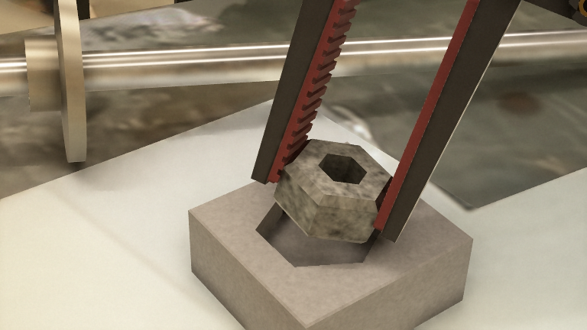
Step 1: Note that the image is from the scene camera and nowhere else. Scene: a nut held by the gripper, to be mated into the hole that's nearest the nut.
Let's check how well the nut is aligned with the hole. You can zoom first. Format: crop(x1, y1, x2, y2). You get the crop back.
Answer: crop(170, 50, 450, 330)
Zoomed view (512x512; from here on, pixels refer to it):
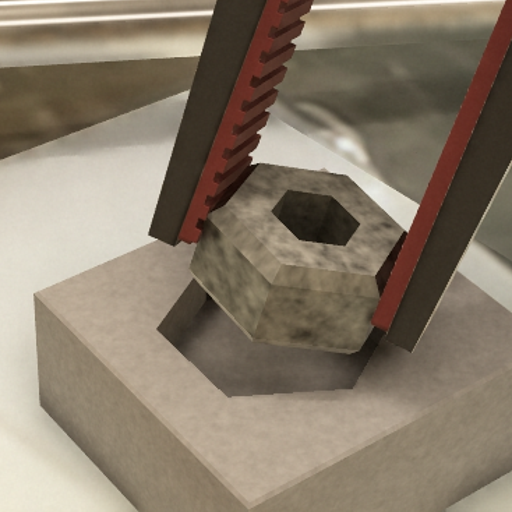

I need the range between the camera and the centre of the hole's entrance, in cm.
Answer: 30.0 cm

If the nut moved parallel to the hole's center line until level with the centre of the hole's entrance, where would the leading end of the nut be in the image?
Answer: (287, 327)

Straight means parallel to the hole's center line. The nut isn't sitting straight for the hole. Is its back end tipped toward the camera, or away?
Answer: Away

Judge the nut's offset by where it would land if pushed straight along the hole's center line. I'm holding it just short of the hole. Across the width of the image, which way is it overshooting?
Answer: To the right.

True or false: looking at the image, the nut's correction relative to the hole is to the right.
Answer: False

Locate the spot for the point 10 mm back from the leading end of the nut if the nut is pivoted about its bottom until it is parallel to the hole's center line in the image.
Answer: (292, 243)

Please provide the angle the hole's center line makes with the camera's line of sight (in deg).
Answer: 49

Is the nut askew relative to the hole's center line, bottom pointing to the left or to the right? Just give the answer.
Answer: Left

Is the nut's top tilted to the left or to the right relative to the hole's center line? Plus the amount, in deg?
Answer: 13° right

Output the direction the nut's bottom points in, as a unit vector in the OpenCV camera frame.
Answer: [-0.25, 0.78, 0.57]

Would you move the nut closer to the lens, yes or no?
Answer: No

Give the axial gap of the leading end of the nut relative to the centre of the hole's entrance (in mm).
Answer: 7.9

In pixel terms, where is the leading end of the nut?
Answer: (289, 291)

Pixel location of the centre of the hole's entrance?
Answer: (276, 321)
